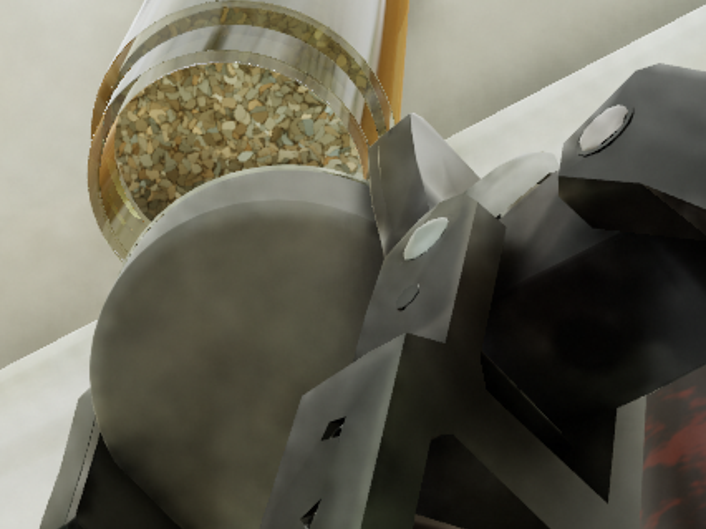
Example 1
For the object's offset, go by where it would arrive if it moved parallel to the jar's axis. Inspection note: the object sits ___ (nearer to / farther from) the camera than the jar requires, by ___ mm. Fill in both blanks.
Farther from, 5.3 mm
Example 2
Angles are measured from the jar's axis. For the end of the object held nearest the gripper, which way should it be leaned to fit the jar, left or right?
right
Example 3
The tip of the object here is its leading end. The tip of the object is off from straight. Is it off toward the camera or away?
away
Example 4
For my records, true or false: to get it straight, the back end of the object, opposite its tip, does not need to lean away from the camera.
False
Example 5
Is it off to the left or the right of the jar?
right
